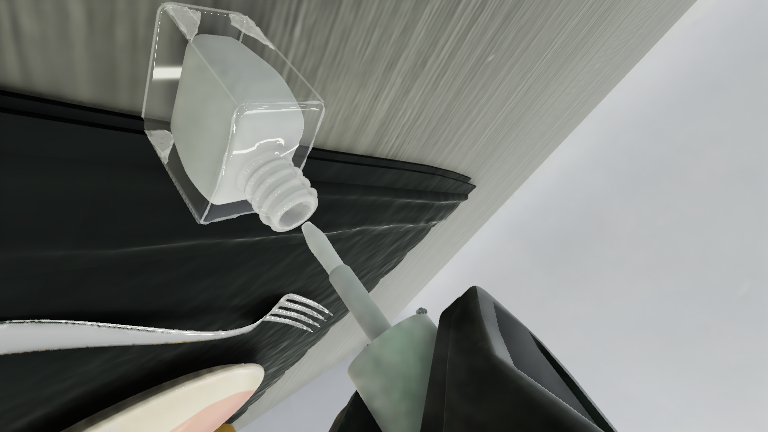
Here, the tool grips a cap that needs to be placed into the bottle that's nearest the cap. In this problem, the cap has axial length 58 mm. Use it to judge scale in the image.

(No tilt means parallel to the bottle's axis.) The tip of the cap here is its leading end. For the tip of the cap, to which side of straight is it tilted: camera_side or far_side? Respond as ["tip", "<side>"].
["tip", "far_side"]
